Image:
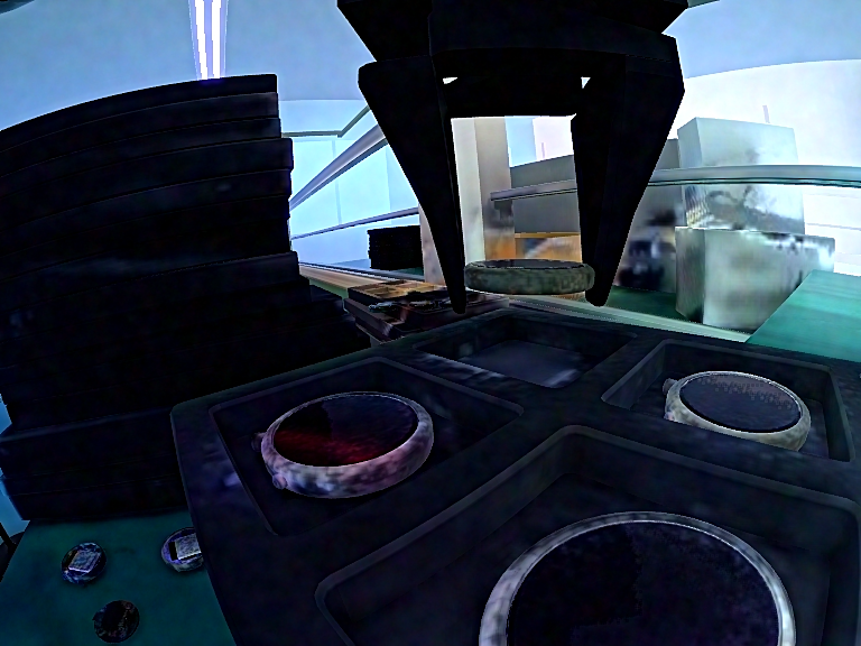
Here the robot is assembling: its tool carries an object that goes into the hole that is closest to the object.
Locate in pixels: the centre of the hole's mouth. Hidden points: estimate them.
[527, 340]

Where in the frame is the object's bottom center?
[528, 287]

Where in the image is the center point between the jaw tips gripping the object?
[529, 306]

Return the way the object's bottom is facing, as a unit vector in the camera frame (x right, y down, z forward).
[0.04, 0.97, 0.24]

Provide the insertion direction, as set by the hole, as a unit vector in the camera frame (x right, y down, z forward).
[0.08, 0.97, 0.24]

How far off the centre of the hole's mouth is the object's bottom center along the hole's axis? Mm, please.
21 mm

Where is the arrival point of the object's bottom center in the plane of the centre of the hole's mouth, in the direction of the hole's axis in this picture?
[529, 344]

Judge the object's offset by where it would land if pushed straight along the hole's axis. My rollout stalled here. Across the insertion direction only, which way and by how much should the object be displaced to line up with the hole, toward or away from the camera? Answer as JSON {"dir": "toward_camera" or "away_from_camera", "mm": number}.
{"dir": "away_from_camera", "mm": 5}

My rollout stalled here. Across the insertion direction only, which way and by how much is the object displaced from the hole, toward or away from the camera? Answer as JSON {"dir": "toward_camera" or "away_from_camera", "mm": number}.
{"dir": "toward_camera", "mm": 5}

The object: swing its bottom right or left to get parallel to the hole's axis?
right
